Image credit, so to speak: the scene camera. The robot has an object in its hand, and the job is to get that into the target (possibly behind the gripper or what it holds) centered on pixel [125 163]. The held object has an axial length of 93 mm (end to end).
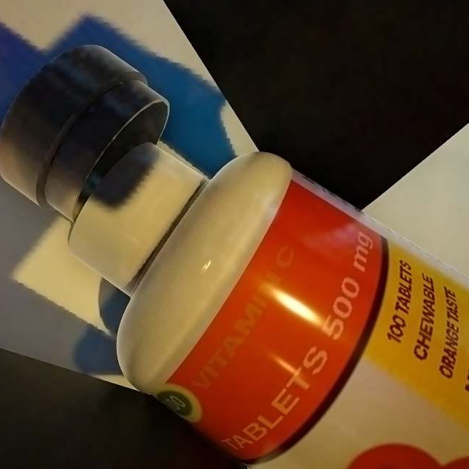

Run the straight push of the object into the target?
No. Tilt the object's rear end 4° to the far side, pivoting on its leading end. Move the object 8.2 mm toward the top of the picture. Then push it straight in.
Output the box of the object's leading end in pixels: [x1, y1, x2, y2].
[68, 142, 155, 255]
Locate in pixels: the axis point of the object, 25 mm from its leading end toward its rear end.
x=204, y=258
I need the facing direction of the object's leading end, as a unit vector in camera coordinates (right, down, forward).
[-0.83, -0.55, 0.11]
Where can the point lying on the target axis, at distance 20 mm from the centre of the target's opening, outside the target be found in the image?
x=192, y=211
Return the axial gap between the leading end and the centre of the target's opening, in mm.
3.7
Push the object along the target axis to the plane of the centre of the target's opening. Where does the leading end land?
x=104, y=190
